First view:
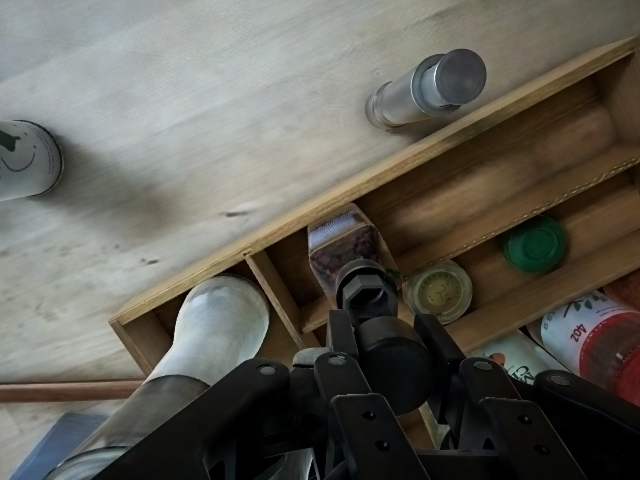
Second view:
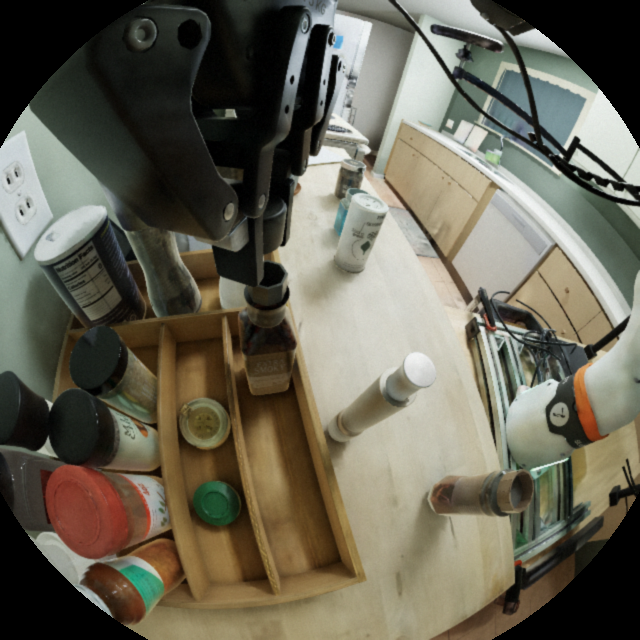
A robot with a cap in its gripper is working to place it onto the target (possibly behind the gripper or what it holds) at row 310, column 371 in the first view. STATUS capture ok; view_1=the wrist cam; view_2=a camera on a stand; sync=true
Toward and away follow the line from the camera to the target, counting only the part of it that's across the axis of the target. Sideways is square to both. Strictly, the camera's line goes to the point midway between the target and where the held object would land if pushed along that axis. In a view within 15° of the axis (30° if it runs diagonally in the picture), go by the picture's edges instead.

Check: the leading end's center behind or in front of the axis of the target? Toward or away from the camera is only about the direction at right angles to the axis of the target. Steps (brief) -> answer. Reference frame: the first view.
The first view: leading end at (383, 352), target at (371, 310)
The second view: leading end at (254, 237), target at (267, 273)
Let g be the gap along the axis, d the offset away from the first view's camera, and s the offset to the right in the first view
s ≈ -1.6 mm
In the first view it looks 14.9 mm out along the axis: 0.38 g + 0.92 d + 0.01 s = 14.9
In the second view it looks 17.1 mm out along the axis: 0.71 g - 0.02 d - 0.71 s = 17.1
Solving: g = 22.7 mm, d = 6.8 mm
Final answer: Behind
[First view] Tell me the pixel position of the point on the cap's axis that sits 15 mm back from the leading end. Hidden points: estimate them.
(392, 374)
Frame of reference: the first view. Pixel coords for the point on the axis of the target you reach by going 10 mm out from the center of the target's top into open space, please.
(375, 319)
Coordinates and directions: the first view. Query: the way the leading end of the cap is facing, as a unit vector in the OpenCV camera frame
[-0.04, -0.22, 0.97]
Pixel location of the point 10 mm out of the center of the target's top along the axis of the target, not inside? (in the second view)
(267, 259)
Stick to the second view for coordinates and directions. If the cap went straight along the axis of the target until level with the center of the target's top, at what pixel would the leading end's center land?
(255, 271)
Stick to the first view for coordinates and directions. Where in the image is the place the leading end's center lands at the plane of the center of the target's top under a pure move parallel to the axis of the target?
(373, 326)
